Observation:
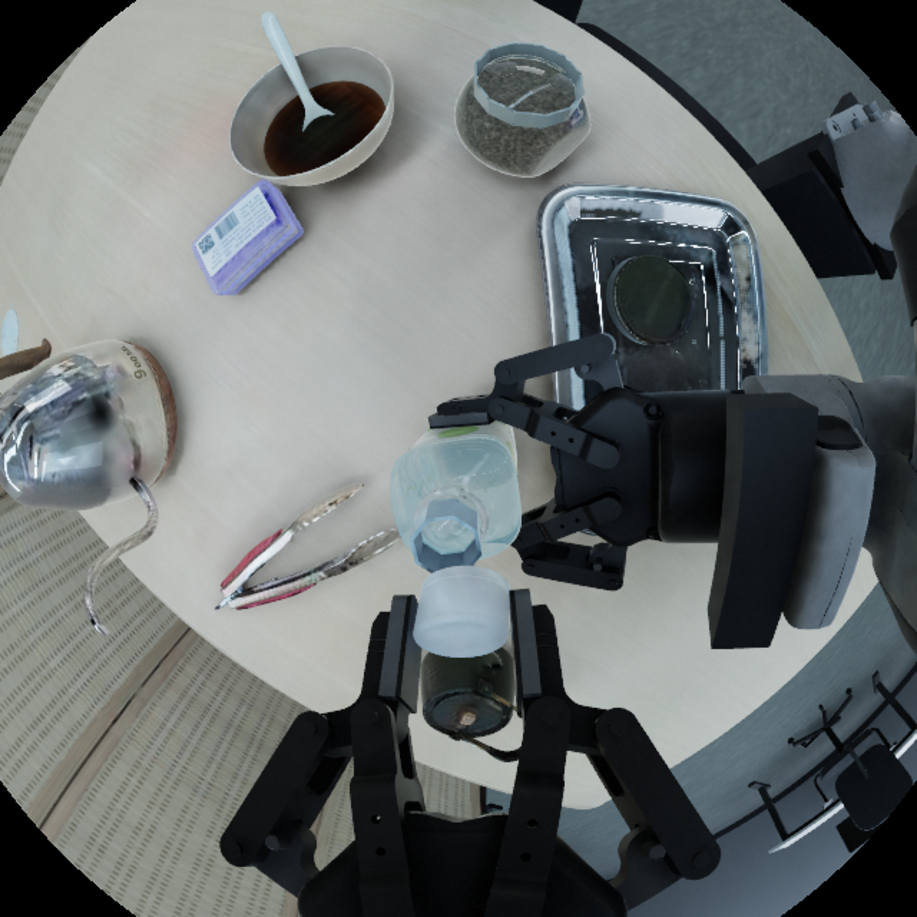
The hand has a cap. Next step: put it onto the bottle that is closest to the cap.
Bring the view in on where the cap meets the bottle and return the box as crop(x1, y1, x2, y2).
crop(370, 460, 600, 690)
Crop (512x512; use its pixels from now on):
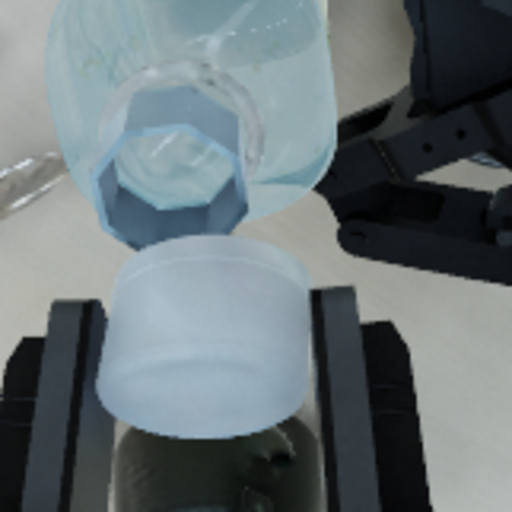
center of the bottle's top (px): (169, 194)
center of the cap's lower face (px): (213, 290)
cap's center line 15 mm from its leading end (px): (212, 372)
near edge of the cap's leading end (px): (220, 233)
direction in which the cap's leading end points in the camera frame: [0.02, -0.62, 0.79]
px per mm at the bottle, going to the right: 5.9
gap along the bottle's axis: 12.4 mm
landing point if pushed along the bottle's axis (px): (214, 249)
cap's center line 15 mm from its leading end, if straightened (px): (212, 349)

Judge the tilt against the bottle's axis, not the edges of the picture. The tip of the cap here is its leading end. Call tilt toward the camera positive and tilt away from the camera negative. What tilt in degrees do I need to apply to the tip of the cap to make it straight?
-22°

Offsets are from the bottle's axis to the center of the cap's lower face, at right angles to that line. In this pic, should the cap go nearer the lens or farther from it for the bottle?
Nearer

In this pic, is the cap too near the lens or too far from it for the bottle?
Too far
